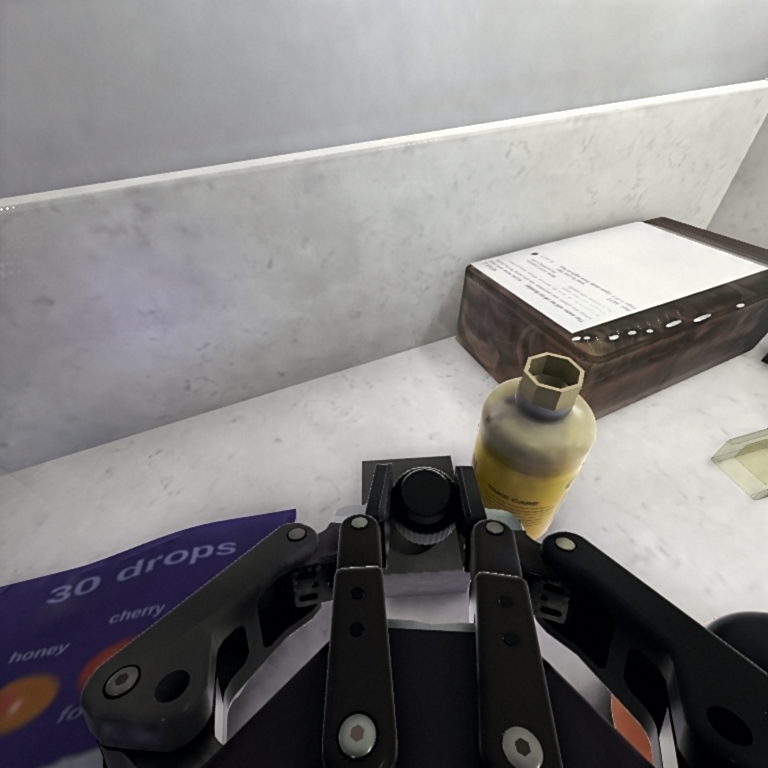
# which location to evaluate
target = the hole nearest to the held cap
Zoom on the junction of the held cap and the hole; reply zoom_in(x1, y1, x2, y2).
zoom_in(360, 470, 520, 630)
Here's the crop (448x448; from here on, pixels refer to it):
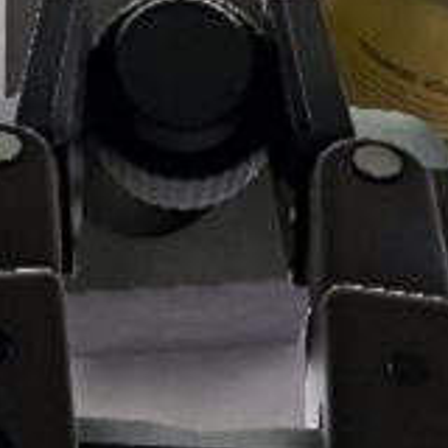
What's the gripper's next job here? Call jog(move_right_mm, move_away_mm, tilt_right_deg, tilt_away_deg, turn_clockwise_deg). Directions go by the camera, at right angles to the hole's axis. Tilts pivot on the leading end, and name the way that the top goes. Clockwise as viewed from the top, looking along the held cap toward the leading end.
jog(-6.2, 6.9, 0, 8, 0)
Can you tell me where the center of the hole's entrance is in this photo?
(139, 149)
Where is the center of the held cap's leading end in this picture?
(180, 113)
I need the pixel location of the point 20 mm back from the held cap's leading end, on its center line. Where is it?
(182, 61)
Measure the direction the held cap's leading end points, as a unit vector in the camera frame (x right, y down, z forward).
[0.07, 0.61, 0.79]
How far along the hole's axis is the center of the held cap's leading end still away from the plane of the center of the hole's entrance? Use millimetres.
26.2 mm
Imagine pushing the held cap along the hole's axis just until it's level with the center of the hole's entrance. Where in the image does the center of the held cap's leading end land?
(176, 191)
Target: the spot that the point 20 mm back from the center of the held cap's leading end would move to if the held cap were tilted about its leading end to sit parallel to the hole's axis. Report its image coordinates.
(183, 40)
